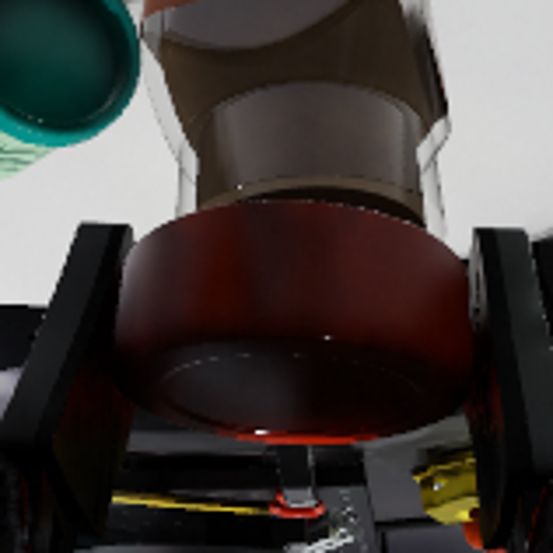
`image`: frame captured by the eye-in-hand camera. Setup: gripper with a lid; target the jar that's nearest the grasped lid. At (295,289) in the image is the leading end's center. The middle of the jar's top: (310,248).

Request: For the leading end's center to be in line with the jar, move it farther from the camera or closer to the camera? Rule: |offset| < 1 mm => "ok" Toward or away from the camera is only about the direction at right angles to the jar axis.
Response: Farther
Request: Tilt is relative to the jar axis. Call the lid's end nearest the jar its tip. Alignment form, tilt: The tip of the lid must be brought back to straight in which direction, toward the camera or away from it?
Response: The tip must be brought back 2° toward the camera.
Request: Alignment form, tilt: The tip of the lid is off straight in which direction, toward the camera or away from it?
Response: The tip is off straight by 2° away from the camera.
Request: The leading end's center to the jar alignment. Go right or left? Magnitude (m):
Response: Right, 0.0022 m
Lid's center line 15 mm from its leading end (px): (290,400)
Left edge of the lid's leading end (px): (126,282)
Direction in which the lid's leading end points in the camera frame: [0.04, -0.81, 0.58]
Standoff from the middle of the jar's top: 0.0088 m
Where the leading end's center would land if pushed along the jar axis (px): (293,229)
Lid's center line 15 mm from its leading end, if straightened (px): (298,401)
